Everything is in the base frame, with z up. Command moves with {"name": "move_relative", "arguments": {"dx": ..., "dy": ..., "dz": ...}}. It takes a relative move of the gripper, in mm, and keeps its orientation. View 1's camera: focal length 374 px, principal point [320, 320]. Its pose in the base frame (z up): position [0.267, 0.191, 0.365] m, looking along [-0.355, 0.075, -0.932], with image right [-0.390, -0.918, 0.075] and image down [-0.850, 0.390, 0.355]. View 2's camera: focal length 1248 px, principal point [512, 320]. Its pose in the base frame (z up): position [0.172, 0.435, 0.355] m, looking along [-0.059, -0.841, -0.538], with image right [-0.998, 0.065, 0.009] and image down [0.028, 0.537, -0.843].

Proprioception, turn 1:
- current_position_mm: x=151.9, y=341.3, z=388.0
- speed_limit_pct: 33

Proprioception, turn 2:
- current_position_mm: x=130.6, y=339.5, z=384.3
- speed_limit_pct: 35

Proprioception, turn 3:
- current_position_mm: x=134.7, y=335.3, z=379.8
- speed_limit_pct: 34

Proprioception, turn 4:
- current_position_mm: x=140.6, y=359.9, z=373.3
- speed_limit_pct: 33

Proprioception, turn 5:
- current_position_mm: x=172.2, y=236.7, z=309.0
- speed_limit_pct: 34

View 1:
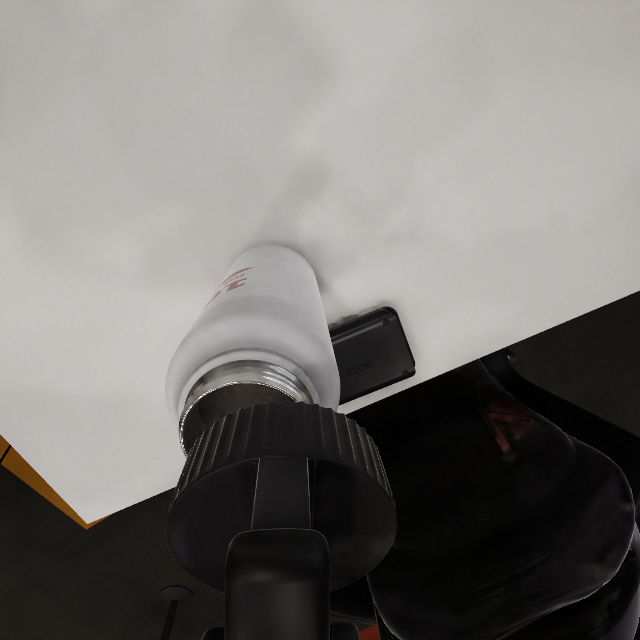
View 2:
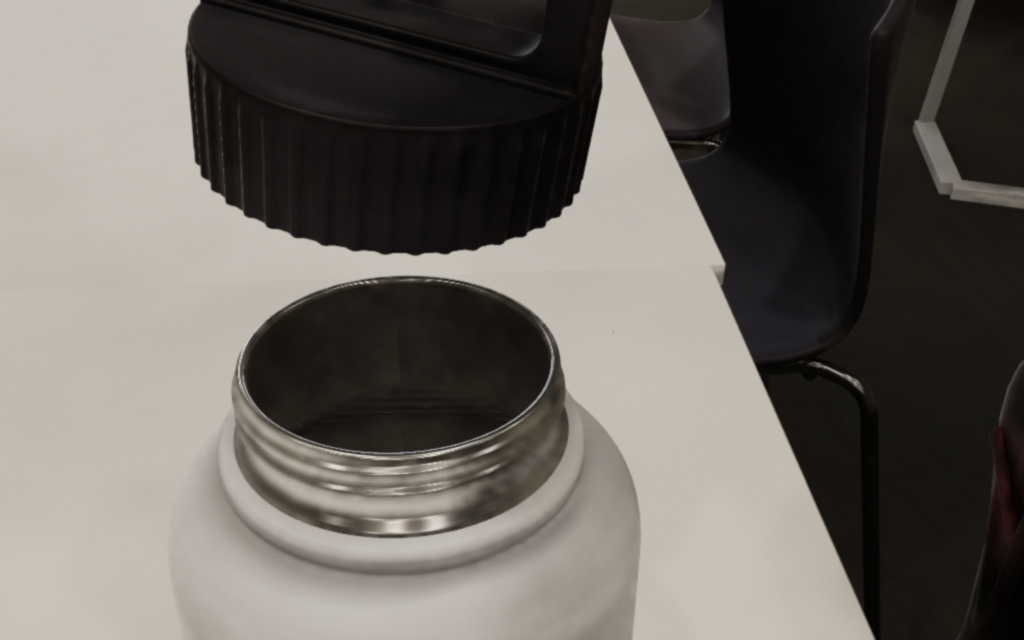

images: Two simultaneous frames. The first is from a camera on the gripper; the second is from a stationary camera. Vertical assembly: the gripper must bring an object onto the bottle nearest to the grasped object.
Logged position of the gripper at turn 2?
x=130.6, y=339.5, z=384.3
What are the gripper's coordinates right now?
x=172.2, y=236.7, z=309.0
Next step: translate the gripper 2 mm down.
{"name": "move_relative", "arguments": {"dx": 0.0, "dy": 0.0, "dz": -2.0}}
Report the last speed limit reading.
34%
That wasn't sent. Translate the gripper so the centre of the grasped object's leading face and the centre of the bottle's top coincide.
{"name": "move_relative", "arguments": {"dx": -0.3, "dy": 18.6, "dz": -30.8}}
